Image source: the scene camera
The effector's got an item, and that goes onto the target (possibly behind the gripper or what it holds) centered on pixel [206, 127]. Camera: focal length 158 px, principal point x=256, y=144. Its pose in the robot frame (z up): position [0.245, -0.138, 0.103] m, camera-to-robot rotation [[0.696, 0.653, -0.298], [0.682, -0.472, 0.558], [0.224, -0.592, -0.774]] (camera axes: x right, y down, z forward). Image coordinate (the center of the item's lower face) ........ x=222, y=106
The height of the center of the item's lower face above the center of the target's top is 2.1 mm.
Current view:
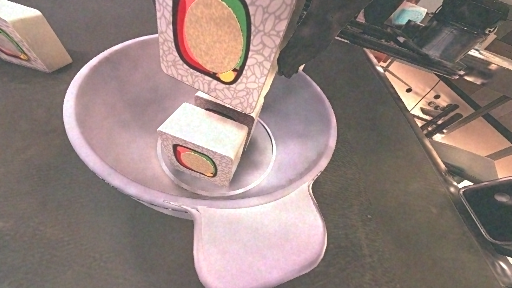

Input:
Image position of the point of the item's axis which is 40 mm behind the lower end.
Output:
x=242, y=15

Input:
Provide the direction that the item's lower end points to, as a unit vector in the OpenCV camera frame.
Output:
[-0.32, 0.66, 0.68]

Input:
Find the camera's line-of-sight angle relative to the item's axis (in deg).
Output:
55.7°

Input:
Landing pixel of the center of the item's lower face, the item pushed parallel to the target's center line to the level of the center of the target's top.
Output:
x=222, y=109

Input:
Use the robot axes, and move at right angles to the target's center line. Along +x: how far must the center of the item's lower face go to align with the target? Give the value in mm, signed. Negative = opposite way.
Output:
6

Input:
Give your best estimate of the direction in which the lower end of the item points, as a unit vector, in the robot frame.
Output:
[0.00, -0.15, -0.99]

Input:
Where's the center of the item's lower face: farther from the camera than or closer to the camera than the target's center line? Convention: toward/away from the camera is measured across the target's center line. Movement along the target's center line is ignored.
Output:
farther

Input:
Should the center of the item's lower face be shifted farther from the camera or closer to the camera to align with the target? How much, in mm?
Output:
closer, 14 mm

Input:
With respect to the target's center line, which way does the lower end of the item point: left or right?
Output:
left

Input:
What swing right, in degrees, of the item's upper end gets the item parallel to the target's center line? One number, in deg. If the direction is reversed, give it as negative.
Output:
-6.5

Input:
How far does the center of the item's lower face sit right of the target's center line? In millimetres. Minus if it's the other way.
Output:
7

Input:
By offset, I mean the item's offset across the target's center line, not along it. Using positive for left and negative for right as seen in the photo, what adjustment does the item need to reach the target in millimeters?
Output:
+7 mm

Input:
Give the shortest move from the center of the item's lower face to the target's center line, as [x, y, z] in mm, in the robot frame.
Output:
[6.3, -14.4, 0.0]

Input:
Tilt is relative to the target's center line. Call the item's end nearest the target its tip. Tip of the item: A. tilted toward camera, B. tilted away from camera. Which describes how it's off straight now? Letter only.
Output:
A

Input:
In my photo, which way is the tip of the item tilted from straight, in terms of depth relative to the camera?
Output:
Toward the camera

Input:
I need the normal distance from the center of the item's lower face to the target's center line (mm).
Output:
16 mm
